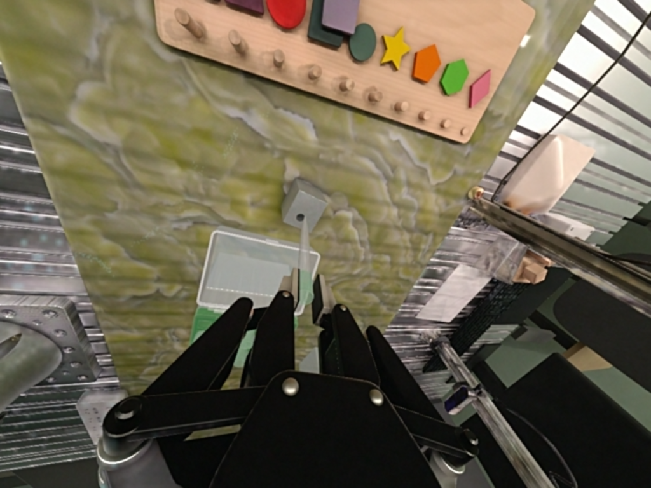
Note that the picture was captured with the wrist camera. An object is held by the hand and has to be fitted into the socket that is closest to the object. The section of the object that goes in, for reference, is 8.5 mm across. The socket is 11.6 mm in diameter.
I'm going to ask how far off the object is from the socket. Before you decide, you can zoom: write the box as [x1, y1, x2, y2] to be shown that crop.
[260, 170, 360, 270]
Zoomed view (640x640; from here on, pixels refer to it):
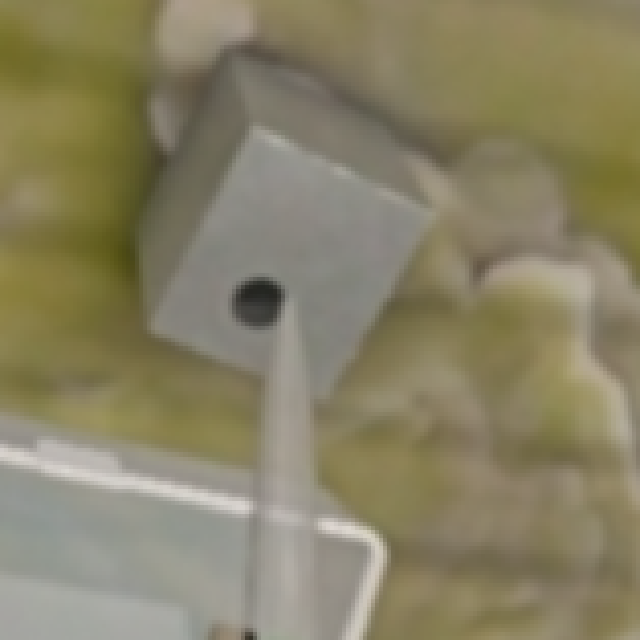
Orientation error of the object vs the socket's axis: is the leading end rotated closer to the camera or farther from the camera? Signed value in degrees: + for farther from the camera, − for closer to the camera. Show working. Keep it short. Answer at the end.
If it were straight, the object would be seen about 27° from end-on
It's seen about 23° from end-on
Its rear end leans 27 - 23 = 4° closer to the camera, so its leading end points farther from the camera
Answer: 4
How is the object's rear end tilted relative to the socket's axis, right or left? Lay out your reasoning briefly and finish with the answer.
Leading end at (288, 299)
50 mm back along its center line: (286, 409)
If it were straight, that would be at (325, 420)
The difference has a component of 34.4 px left
At about 5.65 px/mm, that's 34.4 / 5.65 = 6.1 mm
Its rear end leans asin(6.1 / 50) = 7° that way, so its leading end points right
Answer: Left
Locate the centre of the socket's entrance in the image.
(259, 303)
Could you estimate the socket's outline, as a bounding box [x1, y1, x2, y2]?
[231, 278, 287, 328]
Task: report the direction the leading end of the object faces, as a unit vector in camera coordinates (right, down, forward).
[-0.08, -0.50, 0.86]
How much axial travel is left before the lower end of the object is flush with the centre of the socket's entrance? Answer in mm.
1.3 mm
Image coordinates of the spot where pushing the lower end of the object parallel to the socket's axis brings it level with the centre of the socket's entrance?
(287, 296)
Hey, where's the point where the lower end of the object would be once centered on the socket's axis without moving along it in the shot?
(259, 306)
